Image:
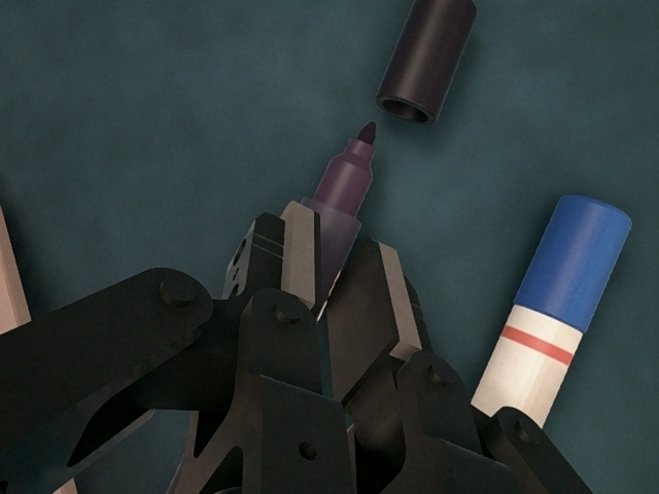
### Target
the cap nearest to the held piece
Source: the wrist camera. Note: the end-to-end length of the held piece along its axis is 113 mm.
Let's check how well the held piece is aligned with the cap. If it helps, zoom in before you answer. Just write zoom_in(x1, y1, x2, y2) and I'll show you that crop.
zoom_in(270, 30, 490, 250)
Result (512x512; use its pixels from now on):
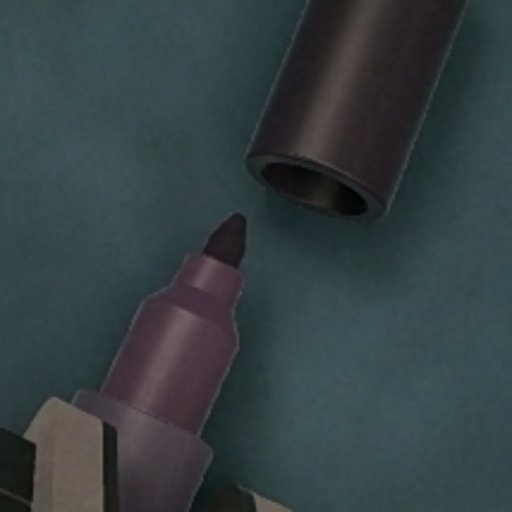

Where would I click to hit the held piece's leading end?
(240, 214)

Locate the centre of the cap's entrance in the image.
(314, 189)

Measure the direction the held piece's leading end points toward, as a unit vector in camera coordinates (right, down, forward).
[0.41, -0.91, 0.07]

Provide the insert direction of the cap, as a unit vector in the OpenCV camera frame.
[0.37, -0.93, 0.05]

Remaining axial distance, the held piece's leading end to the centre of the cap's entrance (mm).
7 mm

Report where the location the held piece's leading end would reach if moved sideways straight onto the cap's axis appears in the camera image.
(292, 245)

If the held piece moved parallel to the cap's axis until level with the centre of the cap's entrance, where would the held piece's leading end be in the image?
(263, 157)

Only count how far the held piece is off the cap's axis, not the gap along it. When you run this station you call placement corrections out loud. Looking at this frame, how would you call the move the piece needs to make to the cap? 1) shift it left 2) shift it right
2

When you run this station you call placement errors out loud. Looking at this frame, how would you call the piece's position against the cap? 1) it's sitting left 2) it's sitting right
1

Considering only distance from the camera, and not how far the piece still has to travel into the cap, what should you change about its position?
Move it farther from the camera

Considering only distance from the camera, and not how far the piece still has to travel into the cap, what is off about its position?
It is too close to the camera

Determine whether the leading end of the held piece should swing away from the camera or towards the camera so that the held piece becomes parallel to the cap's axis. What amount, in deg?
towards, 1 degree

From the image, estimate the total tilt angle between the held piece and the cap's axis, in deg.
3 degrees
